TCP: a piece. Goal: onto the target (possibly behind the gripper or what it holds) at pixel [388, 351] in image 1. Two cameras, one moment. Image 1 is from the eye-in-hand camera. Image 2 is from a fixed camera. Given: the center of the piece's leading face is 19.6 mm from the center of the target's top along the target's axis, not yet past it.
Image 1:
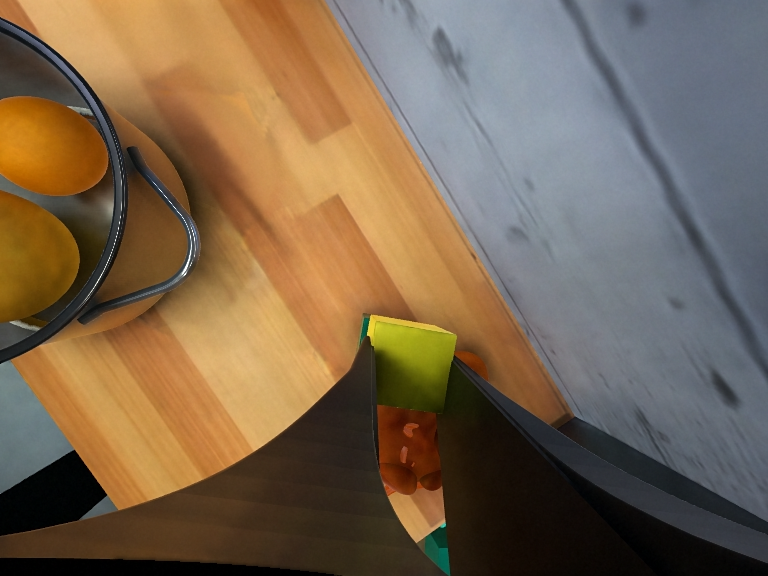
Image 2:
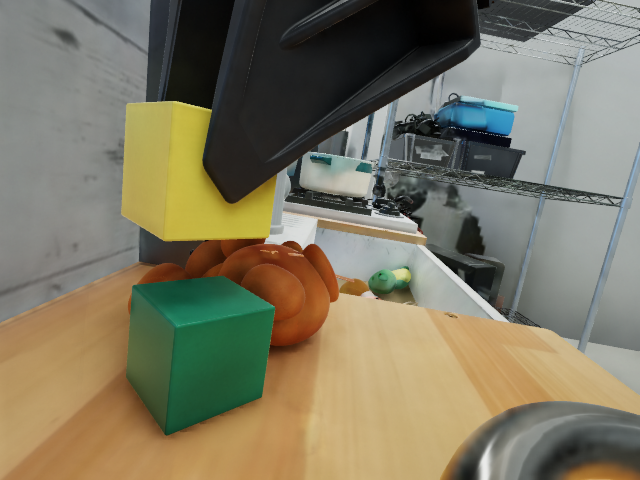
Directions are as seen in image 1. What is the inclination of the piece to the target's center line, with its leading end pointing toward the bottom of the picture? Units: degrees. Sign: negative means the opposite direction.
1
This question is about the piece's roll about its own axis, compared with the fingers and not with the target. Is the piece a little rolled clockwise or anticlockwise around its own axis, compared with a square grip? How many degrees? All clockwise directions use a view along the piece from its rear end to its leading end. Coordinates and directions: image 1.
1 deg anticlockwise
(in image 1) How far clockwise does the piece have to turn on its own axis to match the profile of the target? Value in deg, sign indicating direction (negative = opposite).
-1
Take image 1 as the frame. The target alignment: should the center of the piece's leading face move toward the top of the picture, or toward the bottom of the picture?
Down
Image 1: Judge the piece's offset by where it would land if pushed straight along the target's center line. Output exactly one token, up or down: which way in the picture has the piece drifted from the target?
up
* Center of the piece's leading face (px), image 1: (397, 351)
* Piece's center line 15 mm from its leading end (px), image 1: (403, 359)
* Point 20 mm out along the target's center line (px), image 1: (393, 360)
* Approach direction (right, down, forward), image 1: [-0.10, -0.01, 1.00]
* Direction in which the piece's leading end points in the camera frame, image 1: [-0.10, 0.00, 0.99]
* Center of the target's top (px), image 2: (204, 295)
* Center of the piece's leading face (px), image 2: (195, 227)
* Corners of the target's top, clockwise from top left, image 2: (130, 284), (223, 274), (277, 306), (175, 326)
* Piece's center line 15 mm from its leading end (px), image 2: (200, 170)
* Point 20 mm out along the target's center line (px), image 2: (212, 226)
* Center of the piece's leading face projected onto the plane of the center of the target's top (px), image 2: (188, 295)
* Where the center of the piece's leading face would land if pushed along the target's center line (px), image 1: (392, 343)
